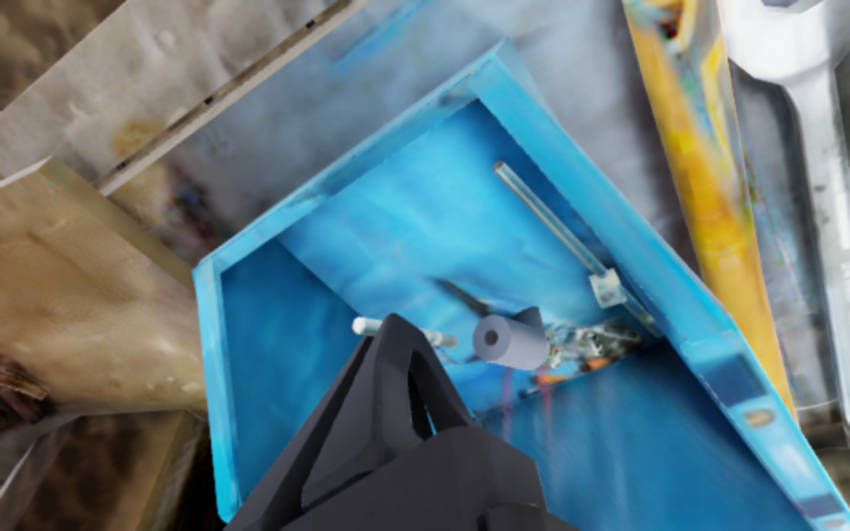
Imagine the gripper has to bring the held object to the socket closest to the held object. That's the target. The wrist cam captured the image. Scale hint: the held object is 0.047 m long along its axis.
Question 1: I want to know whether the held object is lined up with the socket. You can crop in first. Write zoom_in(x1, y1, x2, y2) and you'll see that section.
zoom_in(390, 280, 530, 420)
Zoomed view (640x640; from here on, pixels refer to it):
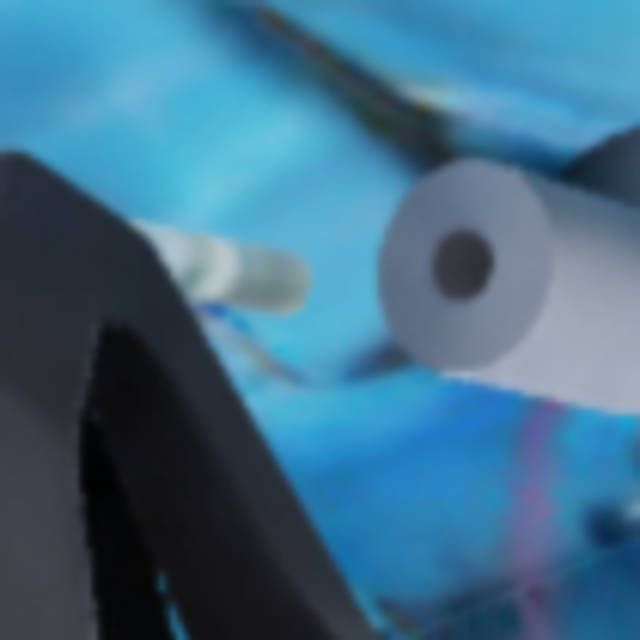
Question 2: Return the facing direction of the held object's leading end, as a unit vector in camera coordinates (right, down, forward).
[0.63, 0.20, 0.75]
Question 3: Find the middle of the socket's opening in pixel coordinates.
(462, 265)
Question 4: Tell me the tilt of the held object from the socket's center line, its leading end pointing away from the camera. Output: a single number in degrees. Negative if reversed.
2.8
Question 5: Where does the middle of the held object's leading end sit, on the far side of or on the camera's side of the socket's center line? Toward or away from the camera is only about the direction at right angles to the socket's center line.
camera's side
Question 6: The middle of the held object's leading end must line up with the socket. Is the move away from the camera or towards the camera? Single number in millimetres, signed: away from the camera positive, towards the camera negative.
3
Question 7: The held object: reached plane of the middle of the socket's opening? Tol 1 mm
no
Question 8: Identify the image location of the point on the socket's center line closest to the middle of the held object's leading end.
(278, 212)
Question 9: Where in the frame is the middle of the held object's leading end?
(287, 283)
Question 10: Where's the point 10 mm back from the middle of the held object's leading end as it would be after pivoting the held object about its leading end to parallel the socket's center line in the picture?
(204, 262)
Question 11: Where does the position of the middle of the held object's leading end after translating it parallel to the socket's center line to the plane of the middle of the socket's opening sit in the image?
(472, 330)
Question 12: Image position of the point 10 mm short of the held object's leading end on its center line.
(207, 269)
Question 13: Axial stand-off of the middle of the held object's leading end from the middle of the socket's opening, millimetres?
25 mm
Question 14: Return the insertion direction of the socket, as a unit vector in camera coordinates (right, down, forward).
[0.65, 0.25, 0.71]
